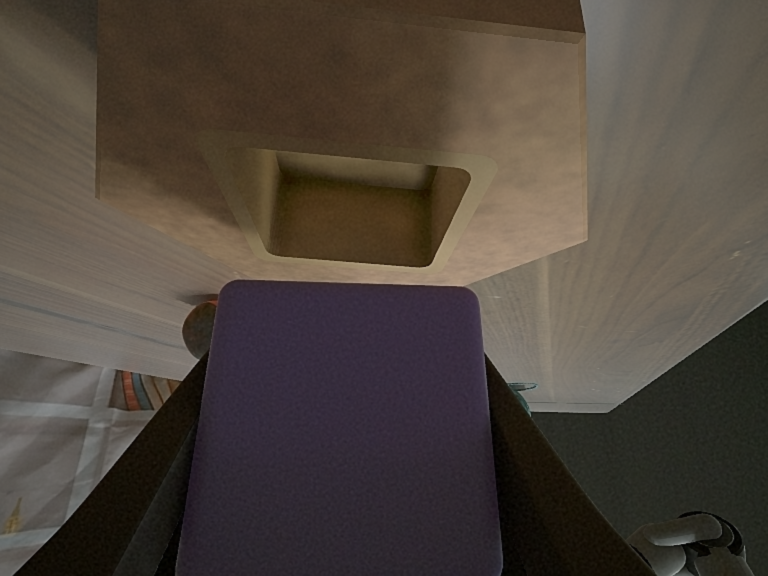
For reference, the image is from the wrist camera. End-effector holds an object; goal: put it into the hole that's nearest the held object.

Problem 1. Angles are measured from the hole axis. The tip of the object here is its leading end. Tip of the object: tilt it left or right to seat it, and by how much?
Right by 3°
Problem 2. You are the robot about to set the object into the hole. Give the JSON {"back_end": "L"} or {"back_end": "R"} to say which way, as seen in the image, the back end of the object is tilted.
{"back_end": "R"}
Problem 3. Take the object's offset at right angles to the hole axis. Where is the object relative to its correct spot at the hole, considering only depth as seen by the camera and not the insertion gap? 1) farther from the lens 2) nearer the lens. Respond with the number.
1
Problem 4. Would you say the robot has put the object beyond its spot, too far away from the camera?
Yes
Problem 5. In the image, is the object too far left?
No
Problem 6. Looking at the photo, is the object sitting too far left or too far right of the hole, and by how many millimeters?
Too far right, 2.1 mm
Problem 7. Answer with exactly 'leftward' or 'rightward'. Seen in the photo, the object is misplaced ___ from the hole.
rightward
